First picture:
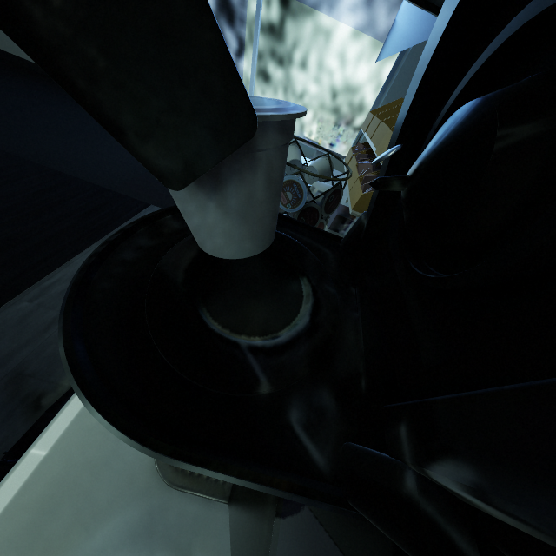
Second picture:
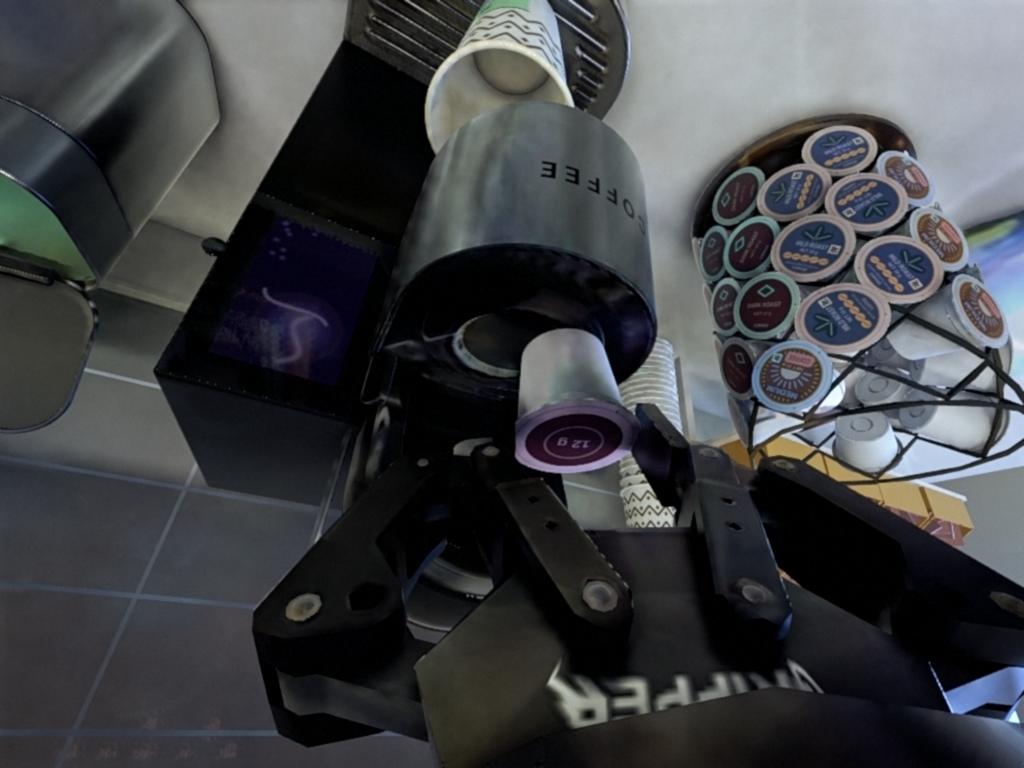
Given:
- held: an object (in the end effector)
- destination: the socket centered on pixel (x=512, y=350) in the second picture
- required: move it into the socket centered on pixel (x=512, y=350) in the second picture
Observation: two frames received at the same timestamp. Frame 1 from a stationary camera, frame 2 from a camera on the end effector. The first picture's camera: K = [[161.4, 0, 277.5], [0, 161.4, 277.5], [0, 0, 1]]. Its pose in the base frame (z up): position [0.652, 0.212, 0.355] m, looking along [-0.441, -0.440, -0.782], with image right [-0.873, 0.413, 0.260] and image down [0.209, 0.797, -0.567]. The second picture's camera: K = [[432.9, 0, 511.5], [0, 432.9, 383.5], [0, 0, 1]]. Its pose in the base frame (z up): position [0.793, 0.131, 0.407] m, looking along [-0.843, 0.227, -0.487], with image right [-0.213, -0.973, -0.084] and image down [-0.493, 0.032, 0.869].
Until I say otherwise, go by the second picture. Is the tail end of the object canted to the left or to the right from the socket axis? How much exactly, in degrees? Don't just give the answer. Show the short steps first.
Leading end at (562,357)
30 mm back along its center line: (569,411)
If it were straight, that would be at (560,418)
The difference has a component of 7.9 px to the right
At about 2.46 px/mm, that's 7.9 / 2.46 = 3.2 mm
Its tail end leans asin(3.2 / 30) = 6° that way, so its leading end points to the left
=> 6 deg right
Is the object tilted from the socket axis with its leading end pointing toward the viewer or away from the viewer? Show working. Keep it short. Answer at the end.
If it were straight, the object would be seen about 57° from end-on
It's seen about 47° from end-on
Its tail end leans 57 - 47 = 10° toward the viewer, so its leading end points away from the viewer
=> Away
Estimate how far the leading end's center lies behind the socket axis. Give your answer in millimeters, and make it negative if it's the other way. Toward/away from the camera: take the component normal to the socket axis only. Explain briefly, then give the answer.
The second picture: leading end at (562,357), socket at (512,350)
The first picture: leading end at (237,233), socket at (257,281)
Let g be the gap along the axis, d the offset away from the second picture's camera, and s the offset to the right in the second picture
s ≈ 23.5 mm
In the second picture it looks 1.1 mm out along the axis: 0.83 g + 0.55 d - 0.04 s = 1.1
In the first picture it looks -15.7 mm across the axis (right is positive): 0.92 d - 0.39 s = -15.7
Solving: g = 7.2 mm, d = -7.1 mm
=> -7.1
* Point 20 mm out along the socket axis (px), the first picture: (266,251)
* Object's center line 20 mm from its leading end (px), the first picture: (230,190)
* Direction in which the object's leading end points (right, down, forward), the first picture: [-0.06, 0.63, 0.77]
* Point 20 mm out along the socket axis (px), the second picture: (508,386)
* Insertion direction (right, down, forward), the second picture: [0.08, -0.87, 0.49]
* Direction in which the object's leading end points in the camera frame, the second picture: [-0.02, -0.77, 0.64]
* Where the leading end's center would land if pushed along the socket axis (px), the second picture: (563,344)
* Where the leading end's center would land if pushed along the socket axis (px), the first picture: (236,244)
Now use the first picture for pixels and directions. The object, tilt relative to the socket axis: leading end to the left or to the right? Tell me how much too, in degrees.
12 deg right
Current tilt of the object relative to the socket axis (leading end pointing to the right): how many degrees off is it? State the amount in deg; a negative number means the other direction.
12
